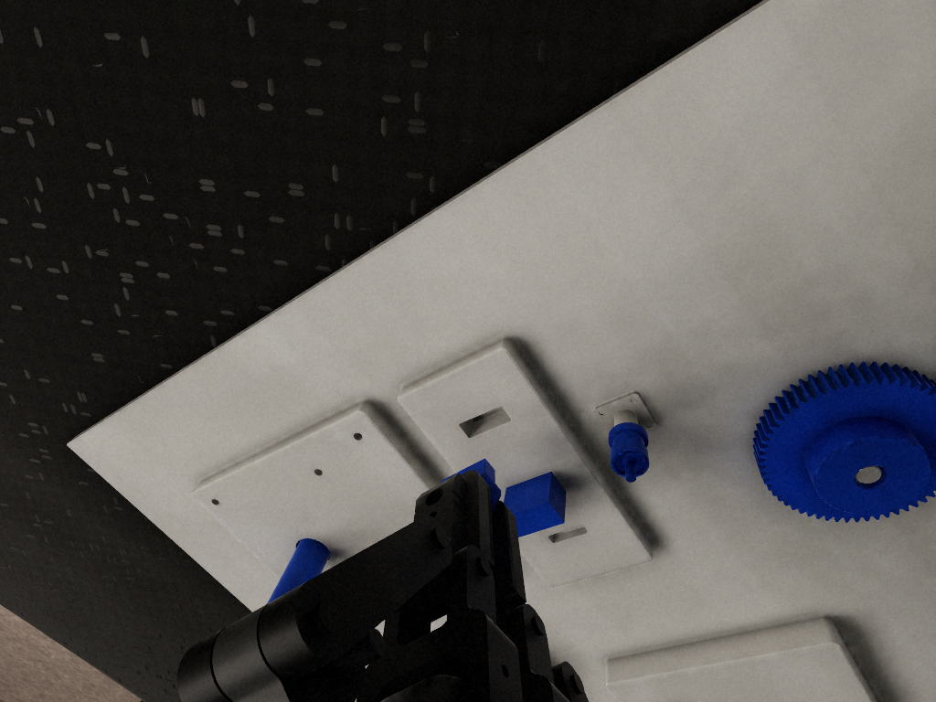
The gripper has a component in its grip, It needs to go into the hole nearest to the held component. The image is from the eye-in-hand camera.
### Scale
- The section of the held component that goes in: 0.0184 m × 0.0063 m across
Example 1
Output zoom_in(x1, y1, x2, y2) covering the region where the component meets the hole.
zoom_in(410, 400, 550, 540)
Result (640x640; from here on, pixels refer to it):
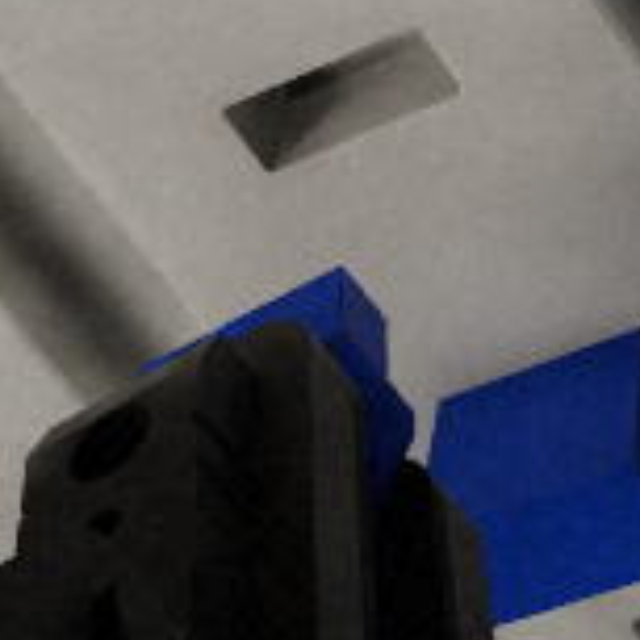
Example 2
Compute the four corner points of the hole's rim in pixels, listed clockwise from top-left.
(219, 111), (415, 26), (464, 94), (270, 175)
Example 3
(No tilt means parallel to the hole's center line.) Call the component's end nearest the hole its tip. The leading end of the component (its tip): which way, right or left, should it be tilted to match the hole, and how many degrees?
Right, 8°
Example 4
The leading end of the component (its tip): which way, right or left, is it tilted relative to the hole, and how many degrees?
Left, 8°
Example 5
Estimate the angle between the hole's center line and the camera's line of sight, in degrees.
39°
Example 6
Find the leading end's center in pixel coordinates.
(263, 344)
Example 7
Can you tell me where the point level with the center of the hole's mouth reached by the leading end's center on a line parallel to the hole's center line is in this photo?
(316, 142)
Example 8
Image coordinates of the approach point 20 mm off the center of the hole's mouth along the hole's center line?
(299, 263)
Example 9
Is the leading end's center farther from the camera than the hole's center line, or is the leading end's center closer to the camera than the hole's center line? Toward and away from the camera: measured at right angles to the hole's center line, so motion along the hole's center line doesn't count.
Farther
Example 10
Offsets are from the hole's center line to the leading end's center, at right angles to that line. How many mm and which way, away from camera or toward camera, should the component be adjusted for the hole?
4.7 mm toward the camera.
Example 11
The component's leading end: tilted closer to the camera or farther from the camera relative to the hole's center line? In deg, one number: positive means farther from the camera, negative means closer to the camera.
5
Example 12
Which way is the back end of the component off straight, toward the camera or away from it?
Toward the camera, by 5°.
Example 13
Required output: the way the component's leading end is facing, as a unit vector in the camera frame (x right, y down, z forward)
[0.03, -0.46, 0.89]
